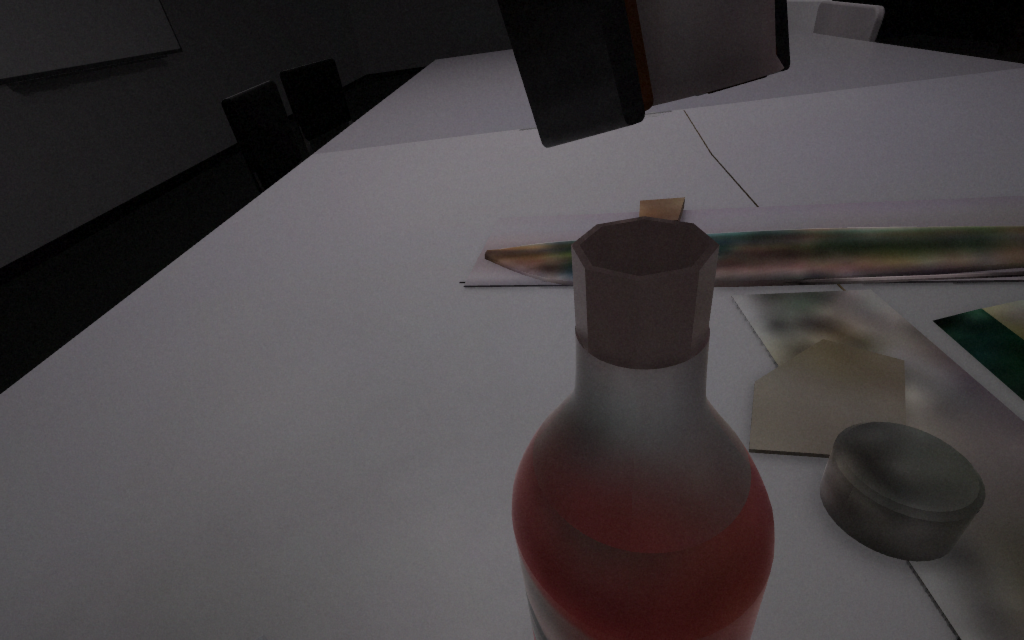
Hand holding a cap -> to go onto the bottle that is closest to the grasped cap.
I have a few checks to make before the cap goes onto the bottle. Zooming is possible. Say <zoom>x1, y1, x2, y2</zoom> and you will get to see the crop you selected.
<zoom>510, 0, 990, 480</zoom>
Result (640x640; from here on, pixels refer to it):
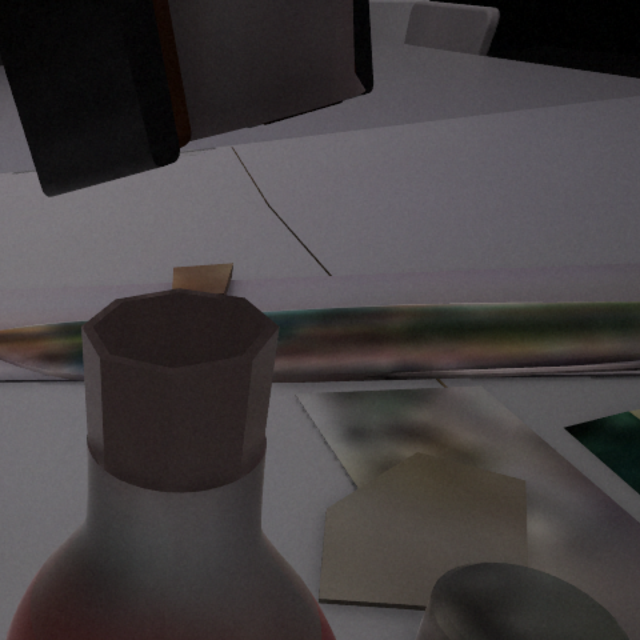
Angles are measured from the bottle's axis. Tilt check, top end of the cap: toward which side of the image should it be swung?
Right
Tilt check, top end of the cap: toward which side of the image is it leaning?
Left
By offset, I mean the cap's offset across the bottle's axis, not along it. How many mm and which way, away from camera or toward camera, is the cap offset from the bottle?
6.7 mm away from the camera.
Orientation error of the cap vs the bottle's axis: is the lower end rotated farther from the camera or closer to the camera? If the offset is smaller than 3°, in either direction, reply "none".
closer
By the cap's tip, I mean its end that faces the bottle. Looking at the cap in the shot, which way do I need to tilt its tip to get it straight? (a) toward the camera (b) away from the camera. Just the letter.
b
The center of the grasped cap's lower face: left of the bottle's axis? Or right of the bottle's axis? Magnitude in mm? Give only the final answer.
2.8 mm right
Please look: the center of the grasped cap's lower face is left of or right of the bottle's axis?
right
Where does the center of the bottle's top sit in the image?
(177,326)
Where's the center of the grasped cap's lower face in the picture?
(209,127)
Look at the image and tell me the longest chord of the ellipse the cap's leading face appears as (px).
298
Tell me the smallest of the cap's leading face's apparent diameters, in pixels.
15
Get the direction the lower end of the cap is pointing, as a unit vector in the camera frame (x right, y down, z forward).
[0.24, 0.89, 0.39]
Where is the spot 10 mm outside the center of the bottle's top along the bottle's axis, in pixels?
(179,250)
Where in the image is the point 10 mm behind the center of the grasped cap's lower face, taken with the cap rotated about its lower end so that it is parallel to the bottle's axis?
(215,27)
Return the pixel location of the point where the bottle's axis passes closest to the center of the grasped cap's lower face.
(183,142)
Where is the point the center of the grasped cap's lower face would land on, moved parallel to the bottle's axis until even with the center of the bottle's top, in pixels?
(200,304)
